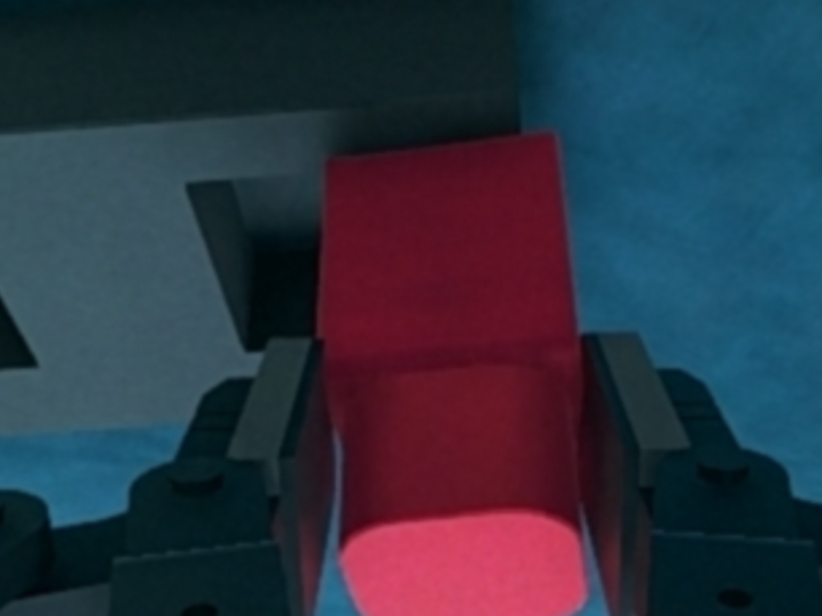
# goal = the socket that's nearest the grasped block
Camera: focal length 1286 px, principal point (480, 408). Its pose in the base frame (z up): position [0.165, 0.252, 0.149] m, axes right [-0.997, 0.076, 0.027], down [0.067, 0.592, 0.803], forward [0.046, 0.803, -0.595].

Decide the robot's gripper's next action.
Twist the grasped block 2° clockwise, as seen from its back end. Move the grasped block 16.7 mm left and 9.3 mm farther from the camera. Then guide it straight in.
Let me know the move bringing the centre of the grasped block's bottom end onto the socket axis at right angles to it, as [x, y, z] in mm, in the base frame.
[17.8, 6.9, 0.0]
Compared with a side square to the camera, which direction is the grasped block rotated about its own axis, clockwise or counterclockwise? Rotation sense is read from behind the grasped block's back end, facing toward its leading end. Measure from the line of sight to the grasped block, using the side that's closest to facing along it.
counterclockwise
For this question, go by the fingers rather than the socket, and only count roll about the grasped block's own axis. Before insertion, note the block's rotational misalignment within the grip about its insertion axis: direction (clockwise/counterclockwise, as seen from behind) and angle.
Counterclockwise, 7°
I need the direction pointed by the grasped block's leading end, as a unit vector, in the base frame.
[0.01, 0.01, -1.00]
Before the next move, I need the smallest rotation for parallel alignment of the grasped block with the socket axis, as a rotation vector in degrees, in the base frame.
[-1, 0, 0]
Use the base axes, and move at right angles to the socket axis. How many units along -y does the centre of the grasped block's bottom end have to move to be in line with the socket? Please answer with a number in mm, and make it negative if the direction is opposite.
-6.9
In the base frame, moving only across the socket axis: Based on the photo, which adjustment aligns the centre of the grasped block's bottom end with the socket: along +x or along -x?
+x
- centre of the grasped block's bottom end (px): (455, 225)
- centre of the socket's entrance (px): (340, 265)
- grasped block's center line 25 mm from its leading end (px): (460, 360)
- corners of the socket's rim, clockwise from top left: (183, 182), (453, 162), (475, 337), (244, 353)
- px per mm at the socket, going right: 6.8
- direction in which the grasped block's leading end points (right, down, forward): [-0.03, -0.80, 0.60]
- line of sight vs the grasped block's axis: 45°
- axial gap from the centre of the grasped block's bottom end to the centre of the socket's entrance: 0.3 mm
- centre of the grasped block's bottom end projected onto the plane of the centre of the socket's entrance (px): (455, 224)
